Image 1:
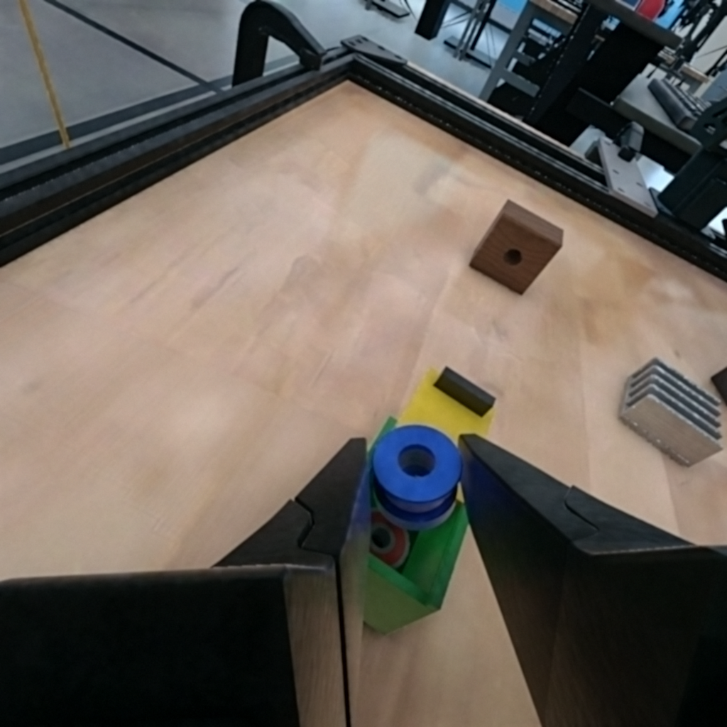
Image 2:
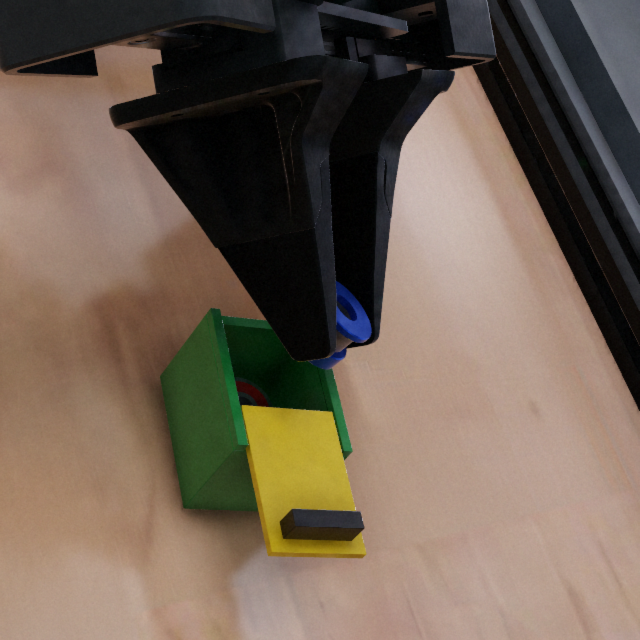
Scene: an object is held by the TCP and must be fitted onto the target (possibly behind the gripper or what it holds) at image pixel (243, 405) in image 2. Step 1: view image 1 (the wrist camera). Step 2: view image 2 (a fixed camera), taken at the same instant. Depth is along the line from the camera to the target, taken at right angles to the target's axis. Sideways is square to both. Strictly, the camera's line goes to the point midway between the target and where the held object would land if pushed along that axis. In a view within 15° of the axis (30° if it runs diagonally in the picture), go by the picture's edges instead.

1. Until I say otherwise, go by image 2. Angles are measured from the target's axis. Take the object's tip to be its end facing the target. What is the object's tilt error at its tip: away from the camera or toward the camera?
The tip is off by 21° toward the camera.

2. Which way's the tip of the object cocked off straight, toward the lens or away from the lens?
Toward

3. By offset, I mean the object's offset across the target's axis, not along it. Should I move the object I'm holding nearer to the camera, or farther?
I should move it nearer.

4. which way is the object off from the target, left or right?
right

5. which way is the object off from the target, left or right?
right

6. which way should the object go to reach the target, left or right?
left

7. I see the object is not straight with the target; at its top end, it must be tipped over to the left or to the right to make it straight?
It must be tipped to the left.
